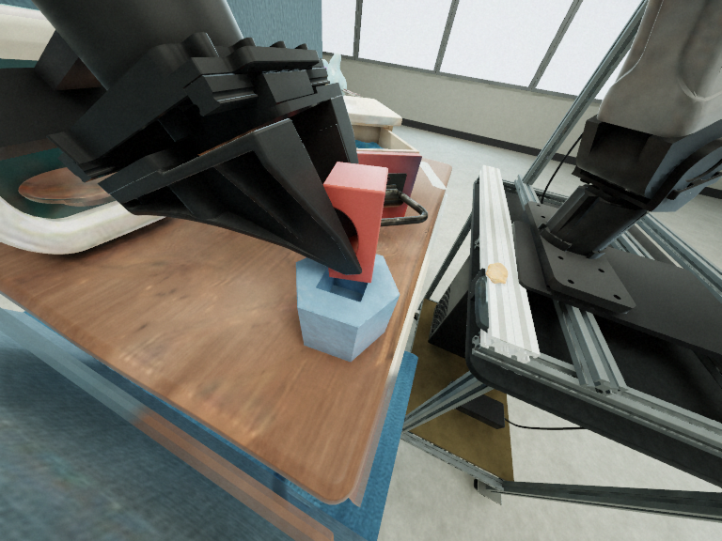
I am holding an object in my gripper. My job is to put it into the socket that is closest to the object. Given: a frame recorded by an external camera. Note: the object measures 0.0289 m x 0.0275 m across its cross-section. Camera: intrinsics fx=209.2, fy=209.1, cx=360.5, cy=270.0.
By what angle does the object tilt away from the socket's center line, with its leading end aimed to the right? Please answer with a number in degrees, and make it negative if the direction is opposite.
3
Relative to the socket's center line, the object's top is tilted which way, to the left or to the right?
Left
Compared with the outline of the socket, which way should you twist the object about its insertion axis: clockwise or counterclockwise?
Twist it clockwise.
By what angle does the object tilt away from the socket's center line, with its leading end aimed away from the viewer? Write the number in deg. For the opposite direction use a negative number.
0
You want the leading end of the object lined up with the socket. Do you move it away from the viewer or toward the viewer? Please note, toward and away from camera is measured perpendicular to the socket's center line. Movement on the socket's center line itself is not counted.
Toward
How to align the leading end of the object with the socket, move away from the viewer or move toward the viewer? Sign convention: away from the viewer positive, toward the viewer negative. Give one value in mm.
-7.7
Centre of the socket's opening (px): (346, 277)
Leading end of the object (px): (353, 264)
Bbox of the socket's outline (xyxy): [315, 256, 373, 302]
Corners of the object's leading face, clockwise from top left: (338, 248), (375, 253), (371, 283), (328, 277)
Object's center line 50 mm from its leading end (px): (357, 195)
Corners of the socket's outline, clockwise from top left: (334, 256), (373, 268), (360, 302), (315, 287)
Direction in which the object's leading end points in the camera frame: [-0.06, 0.69, 0.72]
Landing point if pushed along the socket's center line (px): (352, 269)
